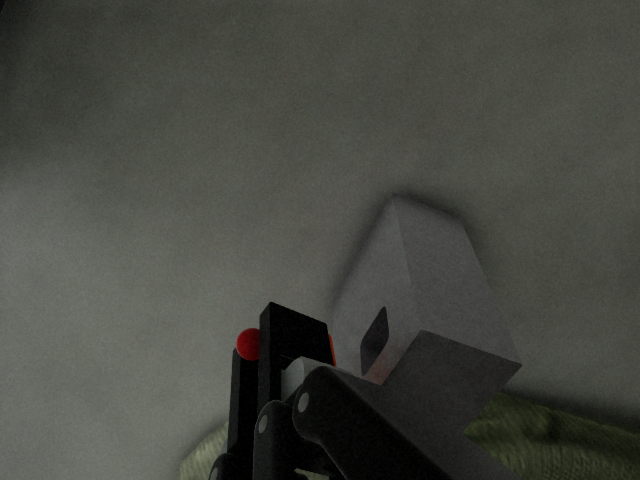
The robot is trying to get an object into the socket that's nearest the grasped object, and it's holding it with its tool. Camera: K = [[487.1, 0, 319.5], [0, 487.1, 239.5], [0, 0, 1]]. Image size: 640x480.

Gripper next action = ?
Swing the object's back end 14° away from the camera, pivoting on its leading end. Move the object 13.2 mm up in the image and 8.3 mm toward the camera. Then push it straight in.
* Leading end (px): (321, 367)
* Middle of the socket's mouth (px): (373, 341)
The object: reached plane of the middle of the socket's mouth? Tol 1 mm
No
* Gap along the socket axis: 11.7 mm
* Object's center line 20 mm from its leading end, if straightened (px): (265, 348)
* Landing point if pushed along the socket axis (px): (354, 377)
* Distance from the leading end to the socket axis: 15.6 mm
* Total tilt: 14°
